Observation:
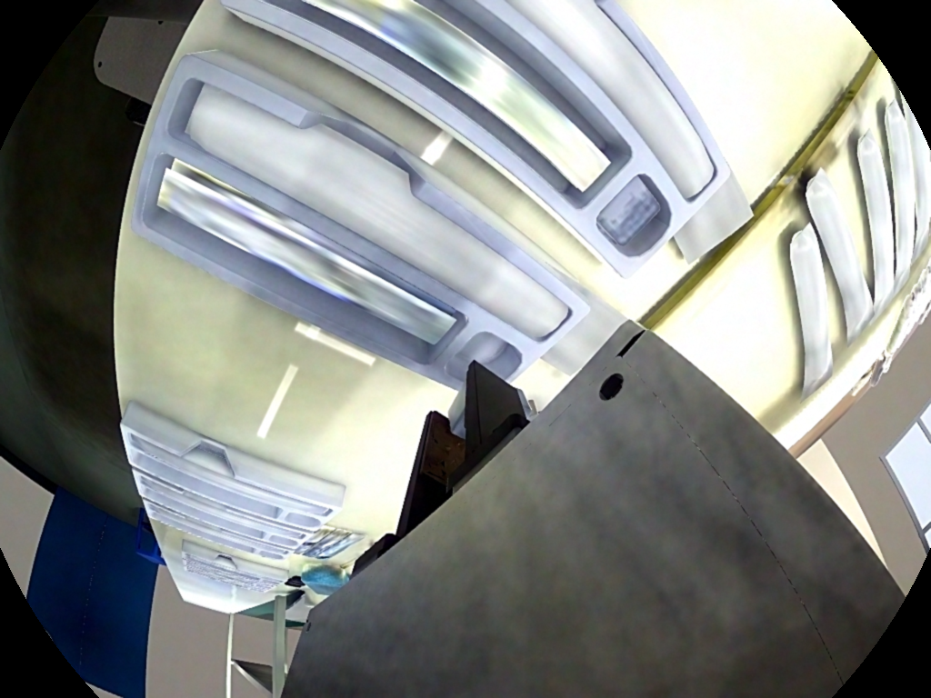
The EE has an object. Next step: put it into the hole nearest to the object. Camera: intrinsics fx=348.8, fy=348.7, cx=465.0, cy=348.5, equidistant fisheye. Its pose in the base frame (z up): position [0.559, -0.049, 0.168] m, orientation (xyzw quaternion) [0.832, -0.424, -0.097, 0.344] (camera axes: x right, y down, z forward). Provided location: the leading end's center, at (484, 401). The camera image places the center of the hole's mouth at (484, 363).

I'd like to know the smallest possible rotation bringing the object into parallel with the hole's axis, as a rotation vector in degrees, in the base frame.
[6, -9, 0]

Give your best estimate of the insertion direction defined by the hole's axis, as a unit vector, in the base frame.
[0.00, 0.00, -1.00]

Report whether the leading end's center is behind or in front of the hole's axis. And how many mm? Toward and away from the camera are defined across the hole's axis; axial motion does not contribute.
in front, 4.3 mm

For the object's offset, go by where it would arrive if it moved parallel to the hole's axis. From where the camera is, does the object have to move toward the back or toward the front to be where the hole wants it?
back

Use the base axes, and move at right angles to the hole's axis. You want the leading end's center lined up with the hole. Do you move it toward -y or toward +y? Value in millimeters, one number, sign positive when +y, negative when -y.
-6.0

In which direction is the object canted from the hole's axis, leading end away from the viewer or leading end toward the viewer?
away

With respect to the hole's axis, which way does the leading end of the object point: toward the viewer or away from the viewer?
away

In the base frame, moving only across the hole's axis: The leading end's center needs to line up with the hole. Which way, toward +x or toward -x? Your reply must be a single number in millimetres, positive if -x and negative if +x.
-0.4
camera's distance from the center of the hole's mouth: 20.1 cm
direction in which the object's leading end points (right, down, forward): [-0.14, -0.49, 0.86]

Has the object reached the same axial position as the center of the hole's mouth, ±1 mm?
no
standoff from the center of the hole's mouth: 31.0 mm
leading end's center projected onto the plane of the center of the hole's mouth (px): (475, 359)
